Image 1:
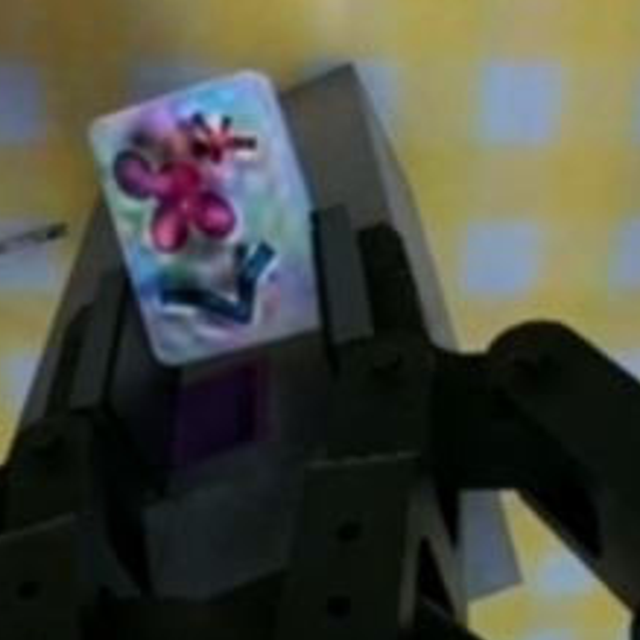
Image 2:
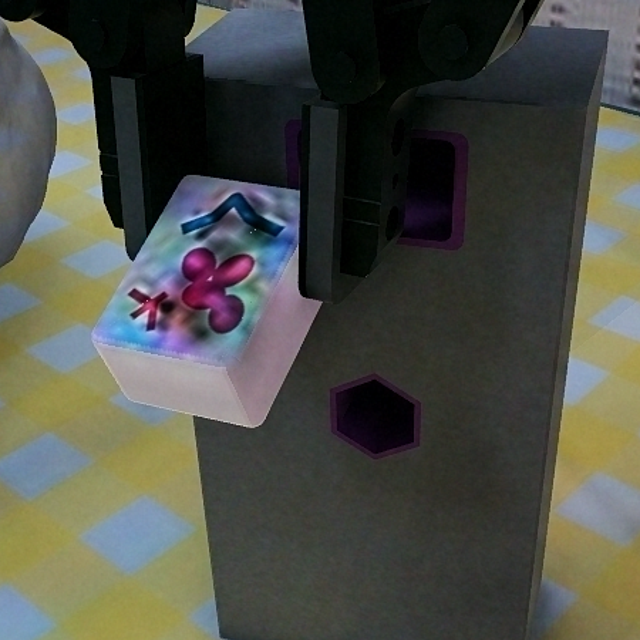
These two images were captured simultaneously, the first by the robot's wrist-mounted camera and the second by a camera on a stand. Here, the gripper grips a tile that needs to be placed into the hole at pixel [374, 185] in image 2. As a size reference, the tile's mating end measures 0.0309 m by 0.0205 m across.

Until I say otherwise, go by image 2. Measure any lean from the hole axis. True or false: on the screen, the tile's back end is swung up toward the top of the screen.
False
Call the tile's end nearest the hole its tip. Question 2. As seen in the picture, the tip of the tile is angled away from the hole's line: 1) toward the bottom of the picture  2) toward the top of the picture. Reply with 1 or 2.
2
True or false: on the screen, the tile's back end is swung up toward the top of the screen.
False
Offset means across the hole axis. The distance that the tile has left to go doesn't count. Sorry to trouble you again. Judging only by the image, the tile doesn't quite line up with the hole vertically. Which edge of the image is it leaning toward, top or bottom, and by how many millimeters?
Bottom, 5.1 mm
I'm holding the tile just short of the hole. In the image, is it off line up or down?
down
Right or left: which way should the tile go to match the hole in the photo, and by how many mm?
Right, 19.9 mm
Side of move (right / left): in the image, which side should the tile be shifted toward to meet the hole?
Right
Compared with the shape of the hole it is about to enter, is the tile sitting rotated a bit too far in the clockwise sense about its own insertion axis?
No
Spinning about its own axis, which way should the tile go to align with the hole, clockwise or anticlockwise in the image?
It should go clockwise.
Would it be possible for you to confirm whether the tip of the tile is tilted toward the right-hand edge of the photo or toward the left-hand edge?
It is tilted toward the right-hand edge.
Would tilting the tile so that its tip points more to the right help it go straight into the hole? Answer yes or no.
no
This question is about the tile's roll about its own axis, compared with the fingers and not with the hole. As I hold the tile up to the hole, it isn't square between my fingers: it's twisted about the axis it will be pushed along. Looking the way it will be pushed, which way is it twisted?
Counterclockwise
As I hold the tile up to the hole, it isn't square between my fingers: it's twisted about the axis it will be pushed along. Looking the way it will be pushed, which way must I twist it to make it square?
Clockwise
